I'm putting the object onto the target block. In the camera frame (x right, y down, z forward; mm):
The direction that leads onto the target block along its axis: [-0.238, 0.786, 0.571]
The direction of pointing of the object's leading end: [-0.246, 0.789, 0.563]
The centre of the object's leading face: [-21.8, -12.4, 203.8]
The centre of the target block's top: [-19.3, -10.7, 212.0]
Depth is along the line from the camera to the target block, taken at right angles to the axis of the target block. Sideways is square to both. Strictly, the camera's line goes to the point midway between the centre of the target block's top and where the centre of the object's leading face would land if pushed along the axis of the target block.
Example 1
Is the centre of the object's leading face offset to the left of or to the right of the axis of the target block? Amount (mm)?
left, 4 mm
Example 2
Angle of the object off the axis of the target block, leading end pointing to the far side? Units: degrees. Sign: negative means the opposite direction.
-1
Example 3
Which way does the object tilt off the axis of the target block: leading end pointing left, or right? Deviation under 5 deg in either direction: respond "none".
none
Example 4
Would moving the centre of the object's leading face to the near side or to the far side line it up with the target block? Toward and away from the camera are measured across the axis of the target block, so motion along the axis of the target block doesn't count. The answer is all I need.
far side
